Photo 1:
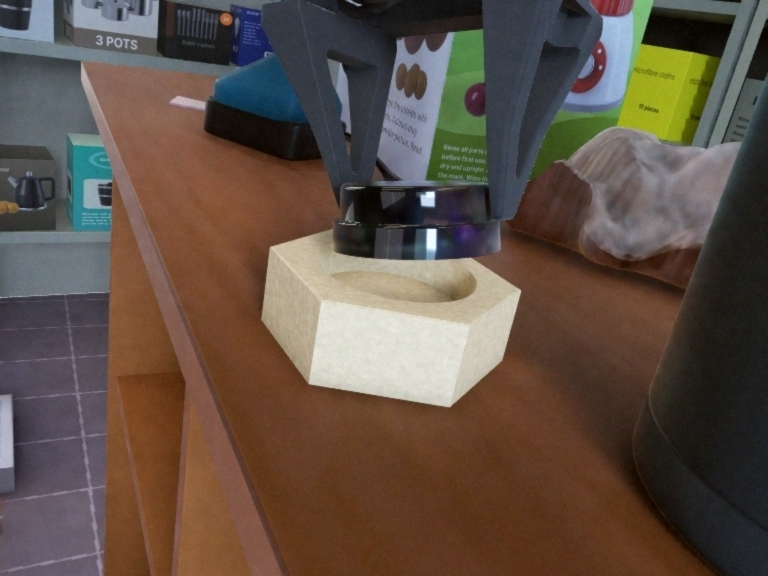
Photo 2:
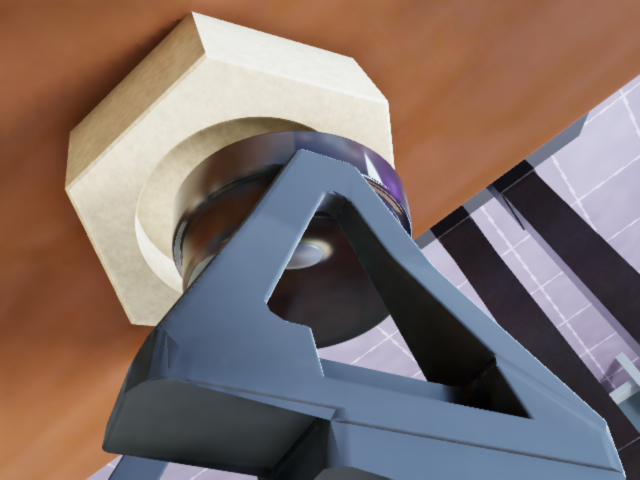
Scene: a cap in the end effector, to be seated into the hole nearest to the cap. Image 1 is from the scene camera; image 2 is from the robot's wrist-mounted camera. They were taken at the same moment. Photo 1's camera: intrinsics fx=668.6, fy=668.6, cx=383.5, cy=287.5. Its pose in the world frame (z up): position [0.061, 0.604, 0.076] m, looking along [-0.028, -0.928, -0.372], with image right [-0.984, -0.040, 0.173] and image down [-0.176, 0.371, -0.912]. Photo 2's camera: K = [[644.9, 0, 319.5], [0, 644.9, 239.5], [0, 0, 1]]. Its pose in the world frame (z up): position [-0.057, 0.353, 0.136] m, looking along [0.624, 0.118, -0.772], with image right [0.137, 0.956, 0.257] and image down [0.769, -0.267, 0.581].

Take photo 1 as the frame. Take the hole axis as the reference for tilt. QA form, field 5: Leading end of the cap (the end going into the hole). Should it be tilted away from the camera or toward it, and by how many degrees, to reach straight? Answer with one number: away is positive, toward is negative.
10°

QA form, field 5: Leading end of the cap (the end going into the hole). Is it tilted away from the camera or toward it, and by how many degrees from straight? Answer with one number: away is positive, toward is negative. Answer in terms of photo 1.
-10°

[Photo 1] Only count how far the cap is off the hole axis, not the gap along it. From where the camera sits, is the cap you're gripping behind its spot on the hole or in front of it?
In front
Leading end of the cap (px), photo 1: (415, 247)
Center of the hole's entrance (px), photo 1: (396, 267)
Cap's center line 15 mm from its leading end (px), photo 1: (415, 207)
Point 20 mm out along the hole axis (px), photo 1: (406, 219)
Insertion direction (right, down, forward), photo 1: [-0.17, 0.91, 0.37]
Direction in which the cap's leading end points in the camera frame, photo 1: [0.00, 0.98, 0.19]
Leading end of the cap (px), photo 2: (291, 222)
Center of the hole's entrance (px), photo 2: (252, 220)
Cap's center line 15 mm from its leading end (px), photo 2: (295, 266)
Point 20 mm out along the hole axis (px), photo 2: (265, 263)
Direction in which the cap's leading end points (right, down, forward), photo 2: [-0.10, -0.75, 0.65]
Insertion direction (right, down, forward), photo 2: [-0.26, -0.58, 0.77]
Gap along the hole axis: 12.6 mm
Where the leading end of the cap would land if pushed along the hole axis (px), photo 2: (281, 197)
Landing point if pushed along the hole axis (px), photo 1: (409, 278)
